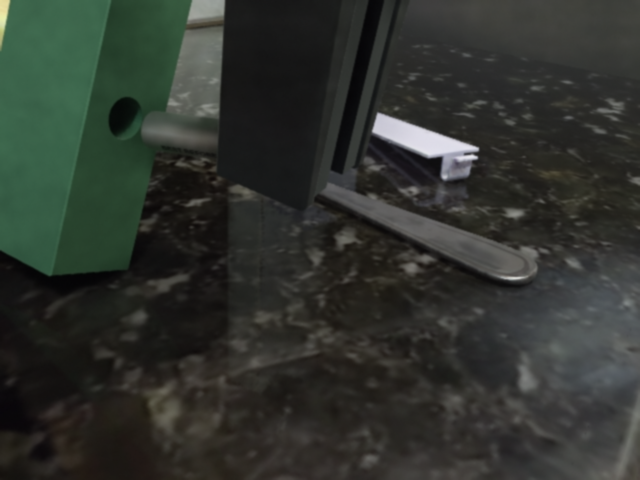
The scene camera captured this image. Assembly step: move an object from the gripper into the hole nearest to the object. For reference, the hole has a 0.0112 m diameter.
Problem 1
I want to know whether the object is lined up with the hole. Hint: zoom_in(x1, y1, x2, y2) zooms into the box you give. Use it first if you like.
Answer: zoom_in(70, 20, 250, 200)
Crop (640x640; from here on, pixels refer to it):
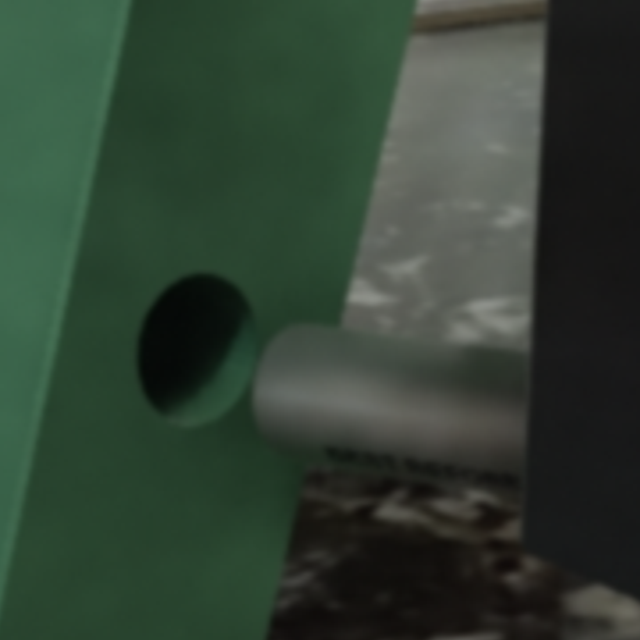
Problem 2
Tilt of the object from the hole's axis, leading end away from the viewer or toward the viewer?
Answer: Toward
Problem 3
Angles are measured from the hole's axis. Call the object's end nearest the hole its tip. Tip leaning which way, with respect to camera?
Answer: Toward the camera.
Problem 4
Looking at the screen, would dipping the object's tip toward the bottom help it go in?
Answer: No
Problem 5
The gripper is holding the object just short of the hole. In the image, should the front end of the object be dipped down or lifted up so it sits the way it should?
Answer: up
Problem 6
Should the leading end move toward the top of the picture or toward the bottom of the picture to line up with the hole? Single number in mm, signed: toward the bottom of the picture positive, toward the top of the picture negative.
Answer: -0.8
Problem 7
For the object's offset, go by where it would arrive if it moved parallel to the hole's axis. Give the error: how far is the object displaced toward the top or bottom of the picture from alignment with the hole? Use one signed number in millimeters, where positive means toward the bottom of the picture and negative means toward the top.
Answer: +0.8 mm
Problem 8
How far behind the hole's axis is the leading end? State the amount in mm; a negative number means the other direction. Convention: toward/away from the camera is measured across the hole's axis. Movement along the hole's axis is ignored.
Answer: 5.0
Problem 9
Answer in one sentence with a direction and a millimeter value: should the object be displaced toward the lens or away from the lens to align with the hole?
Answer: It should be displaced 5.0 mm toward the lens.
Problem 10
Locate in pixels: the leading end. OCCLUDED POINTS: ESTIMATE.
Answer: [292, 391]
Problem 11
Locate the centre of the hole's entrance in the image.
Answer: [198, 350]
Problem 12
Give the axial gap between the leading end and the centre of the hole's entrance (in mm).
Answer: 5.0
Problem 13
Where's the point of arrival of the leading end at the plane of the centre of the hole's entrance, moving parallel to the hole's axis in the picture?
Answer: [244, 376]
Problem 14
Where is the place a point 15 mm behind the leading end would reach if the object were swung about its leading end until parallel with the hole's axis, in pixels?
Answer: [443, 440]
